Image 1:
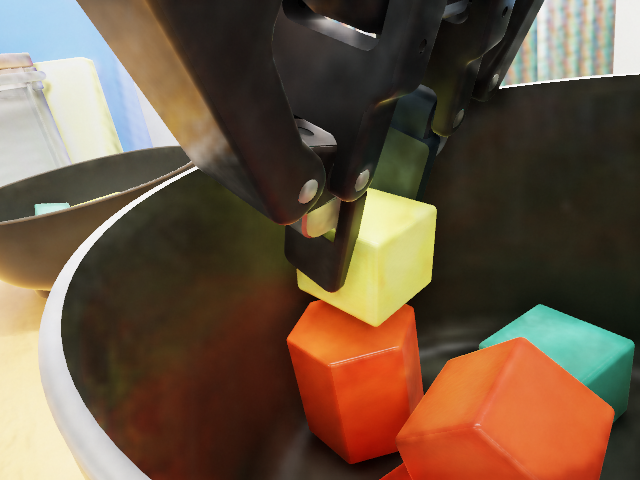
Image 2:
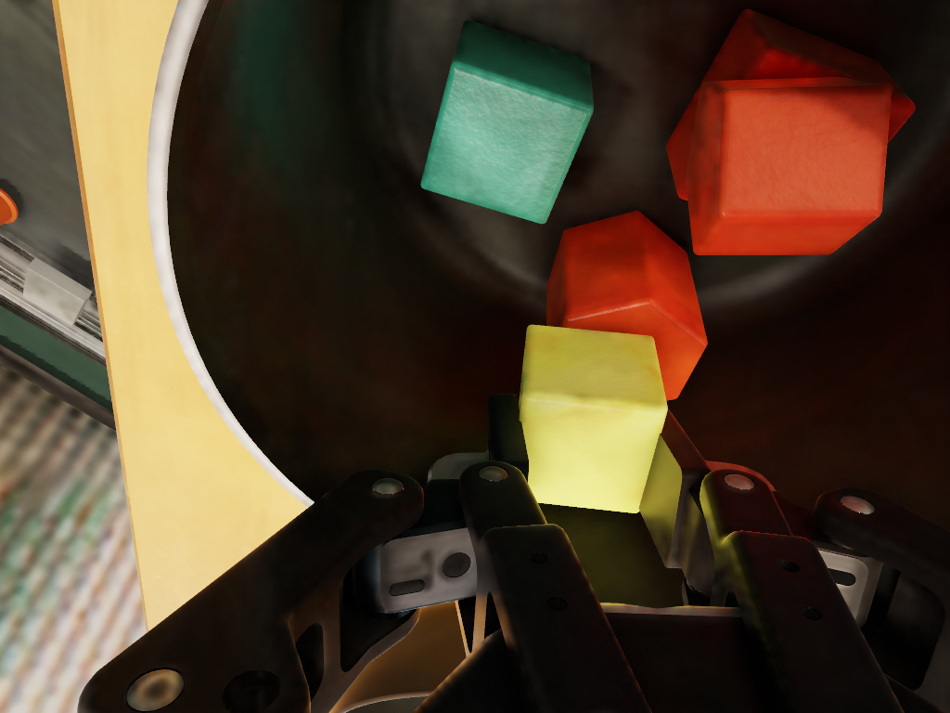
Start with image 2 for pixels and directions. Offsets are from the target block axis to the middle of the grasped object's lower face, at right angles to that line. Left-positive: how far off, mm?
11.2 mm

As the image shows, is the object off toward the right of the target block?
No

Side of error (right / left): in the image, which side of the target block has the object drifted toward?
Left

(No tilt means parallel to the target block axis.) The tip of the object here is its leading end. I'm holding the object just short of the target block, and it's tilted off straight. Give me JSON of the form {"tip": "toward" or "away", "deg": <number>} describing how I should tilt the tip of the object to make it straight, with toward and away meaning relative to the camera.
{"tip": "toward", "deg": 9}
